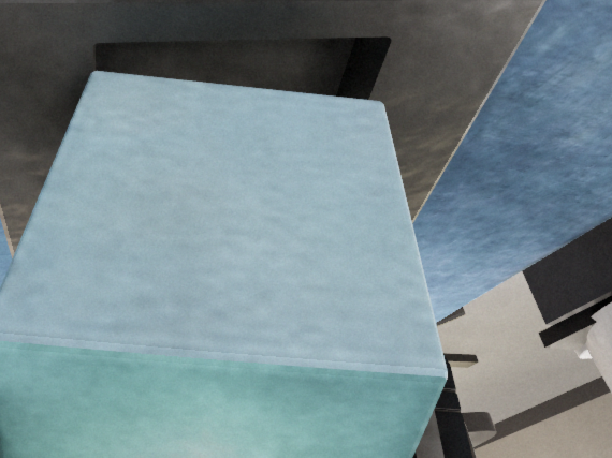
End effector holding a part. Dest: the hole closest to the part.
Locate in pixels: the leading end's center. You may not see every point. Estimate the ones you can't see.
(225, 193)
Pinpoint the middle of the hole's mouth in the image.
(233, 132)
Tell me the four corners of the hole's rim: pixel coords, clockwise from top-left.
(88, 43), (393, 36), (331, 193), (101, 211)
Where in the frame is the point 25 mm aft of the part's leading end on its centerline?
(217, 269)
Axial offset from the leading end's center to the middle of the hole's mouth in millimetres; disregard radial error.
20.0 mm
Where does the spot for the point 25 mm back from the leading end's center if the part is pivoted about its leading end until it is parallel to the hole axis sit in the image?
(237, 283)
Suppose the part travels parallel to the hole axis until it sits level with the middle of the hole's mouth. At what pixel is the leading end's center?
(216, 132)
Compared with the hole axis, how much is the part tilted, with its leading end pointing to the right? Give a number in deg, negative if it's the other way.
9
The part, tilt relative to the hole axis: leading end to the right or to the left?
right
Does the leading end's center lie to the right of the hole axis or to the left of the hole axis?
left
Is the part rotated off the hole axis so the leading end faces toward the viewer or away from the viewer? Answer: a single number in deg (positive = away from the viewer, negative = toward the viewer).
16
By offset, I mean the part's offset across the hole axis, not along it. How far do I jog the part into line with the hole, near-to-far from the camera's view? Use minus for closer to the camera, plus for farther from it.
+1.5 mm
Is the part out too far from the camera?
No
